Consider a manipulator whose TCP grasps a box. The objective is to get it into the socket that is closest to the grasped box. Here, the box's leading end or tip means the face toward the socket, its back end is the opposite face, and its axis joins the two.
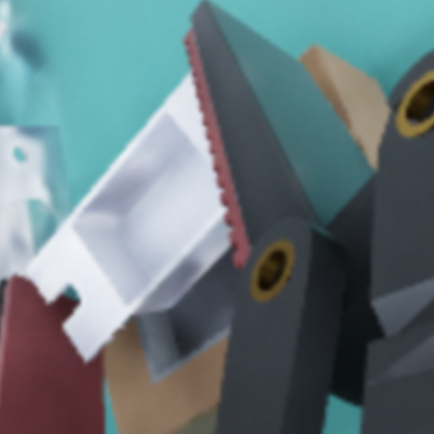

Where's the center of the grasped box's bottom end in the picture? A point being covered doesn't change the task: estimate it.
(189, 215)
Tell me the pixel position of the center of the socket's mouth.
(195, 284)
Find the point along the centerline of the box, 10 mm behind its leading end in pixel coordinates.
(160, 212)
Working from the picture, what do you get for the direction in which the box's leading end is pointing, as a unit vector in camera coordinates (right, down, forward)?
[0.51, 0.04, 0.86]
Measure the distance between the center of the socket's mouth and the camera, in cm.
17.0 cm
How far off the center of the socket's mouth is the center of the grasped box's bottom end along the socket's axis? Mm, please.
5.8 mm
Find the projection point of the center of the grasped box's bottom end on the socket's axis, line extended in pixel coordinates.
(176, 280)
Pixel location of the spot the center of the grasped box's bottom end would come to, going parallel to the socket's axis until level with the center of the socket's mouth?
(208, 220)
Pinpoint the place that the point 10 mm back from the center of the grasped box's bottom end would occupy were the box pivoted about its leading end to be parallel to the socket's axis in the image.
(153, 204)
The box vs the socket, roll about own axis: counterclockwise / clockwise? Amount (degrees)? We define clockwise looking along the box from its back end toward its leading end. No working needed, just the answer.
12° counterclockwise
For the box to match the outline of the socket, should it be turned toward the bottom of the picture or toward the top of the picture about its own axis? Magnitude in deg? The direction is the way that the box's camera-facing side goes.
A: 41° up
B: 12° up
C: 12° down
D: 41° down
C
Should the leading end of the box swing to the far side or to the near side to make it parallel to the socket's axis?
near side
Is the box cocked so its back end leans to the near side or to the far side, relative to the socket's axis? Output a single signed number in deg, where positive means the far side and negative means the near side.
-13
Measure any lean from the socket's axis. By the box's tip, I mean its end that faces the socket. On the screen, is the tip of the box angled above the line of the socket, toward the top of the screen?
Yes
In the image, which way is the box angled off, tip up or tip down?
Tip up
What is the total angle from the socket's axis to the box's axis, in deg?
14
